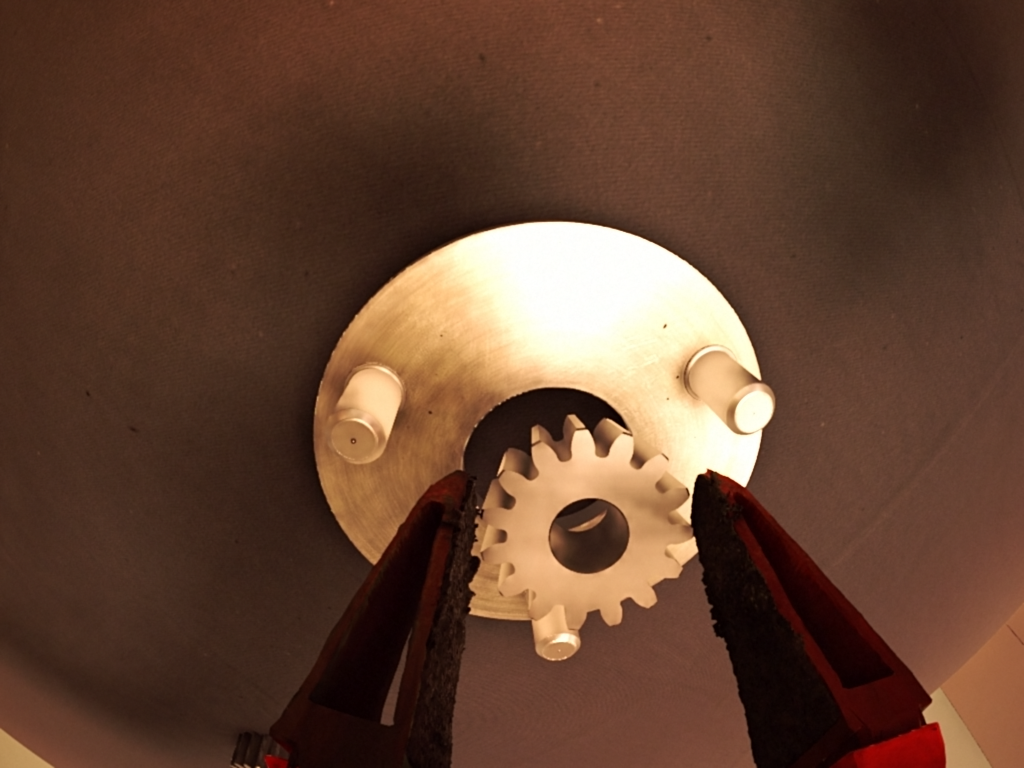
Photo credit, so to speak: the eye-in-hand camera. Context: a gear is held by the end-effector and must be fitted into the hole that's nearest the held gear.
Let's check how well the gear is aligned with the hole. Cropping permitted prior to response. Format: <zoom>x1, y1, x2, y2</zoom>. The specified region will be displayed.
<zoom>340, 240, 790, 690</zoom>
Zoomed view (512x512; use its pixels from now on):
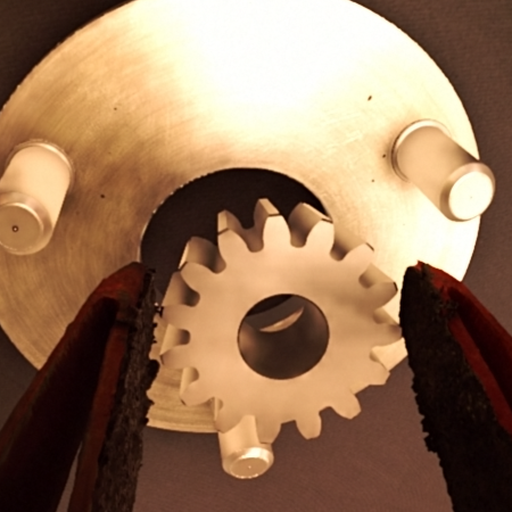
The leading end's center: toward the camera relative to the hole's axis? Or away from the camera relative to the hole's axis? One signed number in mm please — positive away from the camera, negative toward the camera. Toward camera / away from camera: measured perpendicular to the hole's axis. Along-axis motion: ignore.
-5
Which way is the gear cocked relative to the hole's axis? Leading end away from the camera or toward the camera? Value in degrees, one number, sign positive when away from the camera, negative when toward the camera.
22
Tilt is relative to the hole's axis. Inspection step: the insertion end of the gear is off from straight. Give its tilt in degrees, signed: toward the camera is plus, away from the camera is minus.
-22°
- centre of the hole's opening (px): (239, 259)
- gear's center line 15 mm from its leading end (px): (277, 319)
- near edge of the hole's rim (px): (214, 172)
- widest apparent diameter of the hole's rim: 198 px
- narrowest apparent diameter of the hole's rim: 163 px
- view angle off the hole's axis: 34°
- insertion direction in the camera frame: [-0.07, -0.39, 0.92]
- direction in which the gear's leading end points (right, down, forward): [0.04, -0.03, 1.00]
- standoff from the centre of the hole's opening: 24 mm
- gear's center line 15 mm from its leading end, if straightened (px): (284, 344)
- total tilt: 22°
